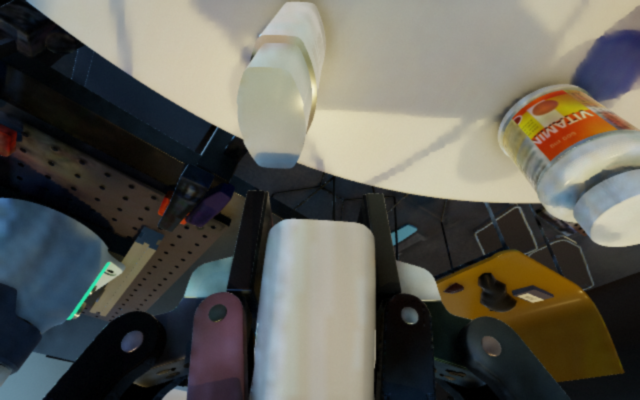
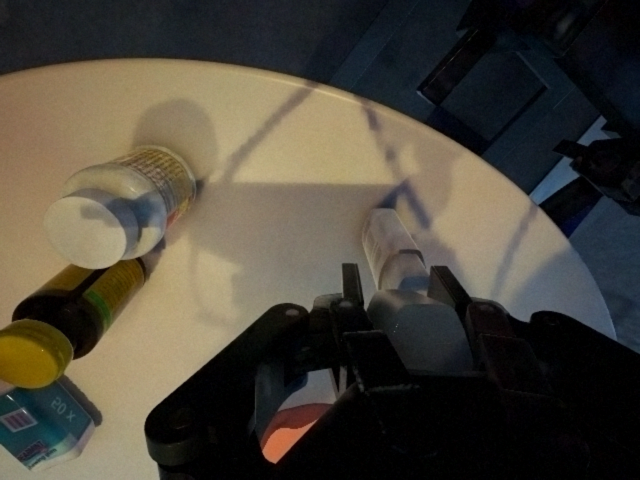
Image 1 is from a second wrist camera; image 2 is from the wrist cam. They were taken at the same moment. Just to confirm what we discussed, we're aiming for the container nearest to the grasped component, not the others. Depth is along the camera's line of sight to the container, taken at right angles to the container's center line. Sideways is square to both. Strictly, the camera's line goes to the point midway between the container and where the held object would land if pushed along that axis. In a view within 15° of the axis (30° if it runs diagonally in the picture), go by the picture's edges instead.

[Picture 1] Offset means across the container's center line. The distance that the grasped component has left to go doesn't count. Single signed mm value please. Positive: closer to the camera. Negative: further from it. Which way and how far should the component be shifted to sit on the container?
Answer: 8.9
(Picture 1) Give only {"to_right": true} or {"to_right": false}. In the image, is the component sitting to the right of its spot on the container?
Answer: {"to_right": true}
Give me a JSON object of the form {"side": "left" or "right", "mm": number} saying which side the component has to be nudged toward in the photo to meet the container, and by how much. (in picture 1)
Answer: {"side": "left", "mm": 22.0}
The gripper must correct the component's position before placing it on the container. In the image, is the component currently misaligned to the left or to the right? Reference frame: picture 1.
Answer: To the right
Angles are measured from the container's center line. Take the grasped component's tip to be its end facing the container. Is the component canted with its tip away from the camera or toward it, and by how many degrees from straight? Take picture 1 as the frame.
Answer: Tip toward the camera, 27°
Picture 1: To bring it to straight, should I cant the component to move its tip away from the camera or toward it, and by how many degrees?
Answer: Tip away from the camera, 27°
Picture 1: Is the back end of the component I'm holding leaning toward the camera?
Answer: No.
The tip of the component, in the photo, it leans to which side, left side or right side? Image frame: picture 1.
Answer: left
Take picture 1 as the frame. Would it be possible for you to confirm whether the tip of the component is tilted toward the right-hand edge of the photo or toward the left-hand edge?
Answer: It is tilted toward the left-hand edge.
